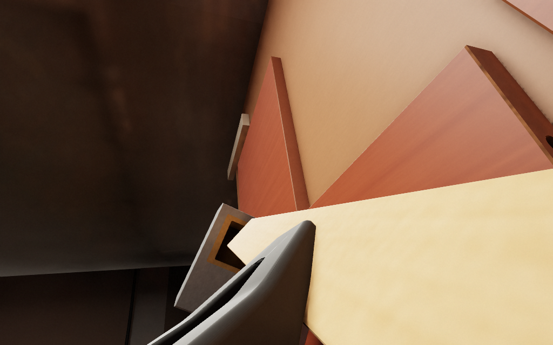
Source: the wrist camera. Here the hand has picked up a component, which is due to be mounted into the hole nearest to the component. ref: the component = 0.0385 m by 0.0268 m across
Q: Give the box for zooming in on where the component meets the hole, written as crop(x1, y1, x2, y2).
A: crop(170, 130, 380, 340)
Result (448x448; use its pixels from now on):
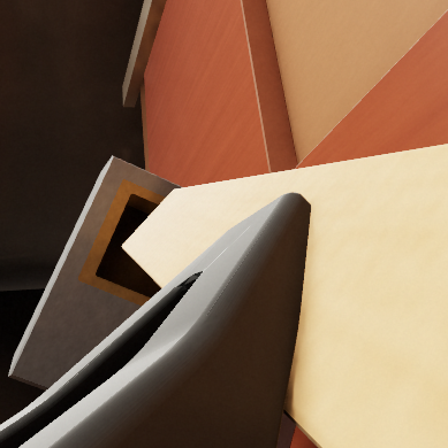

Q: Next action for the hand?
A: Swing the component's back end 3 degrees right and 5 degrees up in the image, pivoting on its leading end. Turn it 20 degrees counterclockwise, as seen from its back end. Move the component 6 mm left. Then push it straight in.

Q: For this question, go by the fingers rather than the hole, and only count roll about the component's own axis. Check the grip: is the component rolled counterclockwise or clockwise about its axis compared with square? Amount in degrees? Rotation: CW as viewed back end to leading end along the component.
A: counterclockwise, 1 degree
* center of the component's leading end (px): [187, 254]
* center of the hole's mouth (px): [167, 255]
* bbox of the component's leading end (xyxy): [120, 188, 251, 322]
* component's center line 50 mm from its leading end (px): [221, 270]
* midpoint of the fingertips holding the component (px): [381, 326]
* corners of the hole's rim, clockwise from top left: [131, 192], [234, 238], [205, 320], [94, 275]
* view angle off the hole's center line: 12 degrees
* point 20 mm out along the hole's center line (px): [180, 255]

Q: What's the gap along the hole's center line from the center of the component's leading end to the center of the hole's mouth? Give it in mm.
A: Unclear when looking along the axis: probably 0 to 8 mm. A side view would settle it.
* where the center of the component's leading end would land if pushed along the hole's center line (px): [185, 254]
